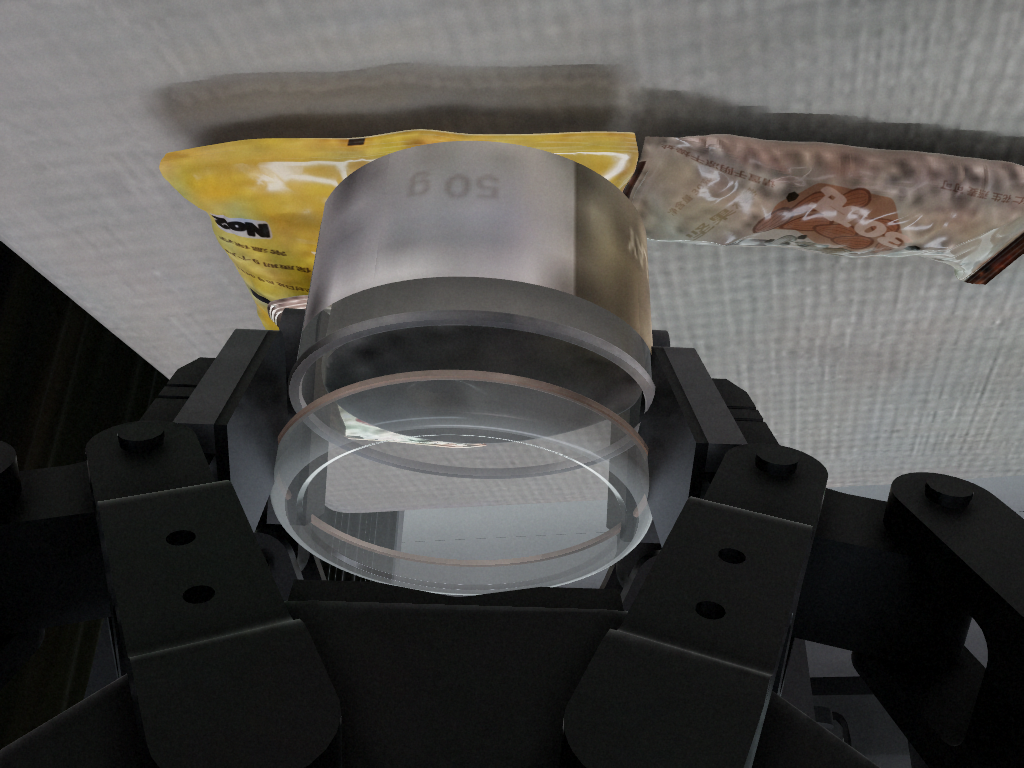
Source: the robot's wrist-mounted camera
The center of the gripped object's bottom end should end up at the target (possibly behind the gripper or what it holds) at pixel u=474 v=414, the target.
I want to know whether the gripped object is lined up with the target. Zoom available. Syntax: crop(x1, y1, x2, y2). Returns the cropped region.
crop(200, 70, 790, 660)
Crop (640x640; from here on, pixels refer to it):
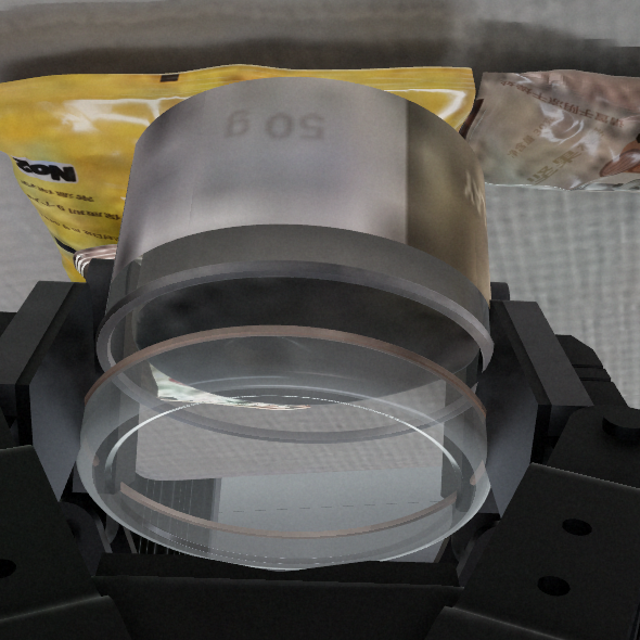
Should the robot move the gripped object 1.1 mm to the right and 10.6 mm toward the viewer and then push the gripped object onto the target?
Not yet. Swing the gripped object's tail end 8° away from the viewer, pivoting on its leading end. Then make that move, and slide it straight on.
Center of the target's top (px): (297, 374)
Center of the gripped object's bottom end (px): (287, 444)
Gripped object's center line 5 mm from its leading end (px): (285, 473)
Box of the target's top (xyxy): [96, 272, 498, 446]
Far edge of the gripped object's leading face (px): (283, 533)
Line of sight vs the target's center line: 65°
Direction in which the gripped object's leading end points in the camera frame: [0.02, -0.82, 0.58]
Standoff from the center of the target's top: 7.1 mm
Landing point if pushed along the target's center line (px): (289, 402)
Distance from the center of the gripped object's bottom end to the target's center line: 10.6 mm
